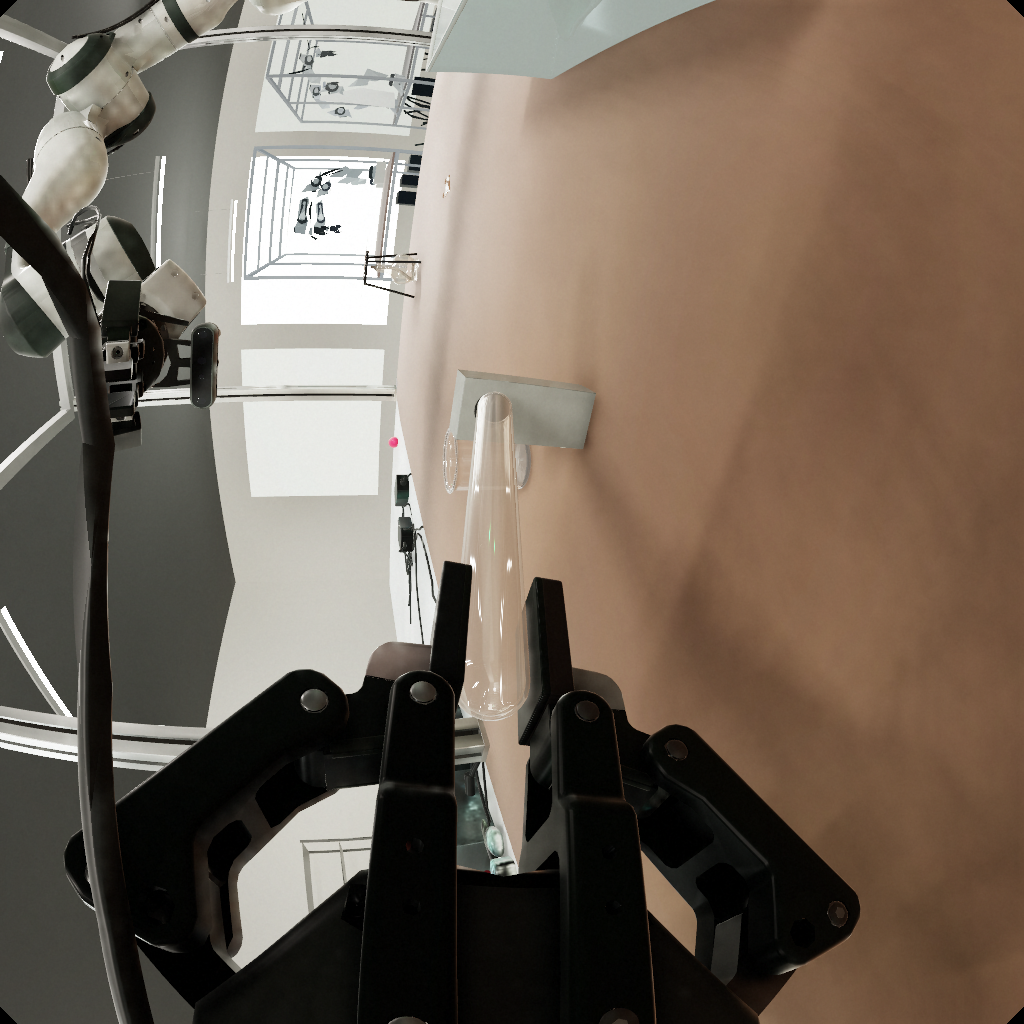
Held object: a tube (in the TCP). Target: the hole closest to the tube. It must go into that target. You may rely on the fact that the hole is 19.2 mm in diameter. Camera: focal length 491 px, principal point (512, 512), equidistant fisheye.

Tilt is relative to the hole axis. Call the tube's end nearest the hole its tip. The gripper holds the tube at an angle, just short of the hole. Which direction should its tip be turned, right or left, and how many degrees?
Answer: Left, 15 degrees
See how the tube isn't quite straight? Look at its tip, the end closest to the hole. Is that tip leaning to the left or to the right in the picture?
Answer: Right
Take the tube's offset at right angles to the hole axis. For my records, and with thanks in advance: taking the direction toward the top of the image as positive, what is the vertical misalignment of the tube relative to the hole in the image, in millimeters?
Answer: +2.0 mm
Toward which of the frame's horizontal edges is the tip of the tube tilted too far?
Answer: Toward the top edge
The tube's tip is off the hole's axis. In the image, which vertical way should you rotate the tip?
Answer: Down
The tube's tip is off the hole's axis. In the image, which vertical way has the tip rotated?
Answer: Up
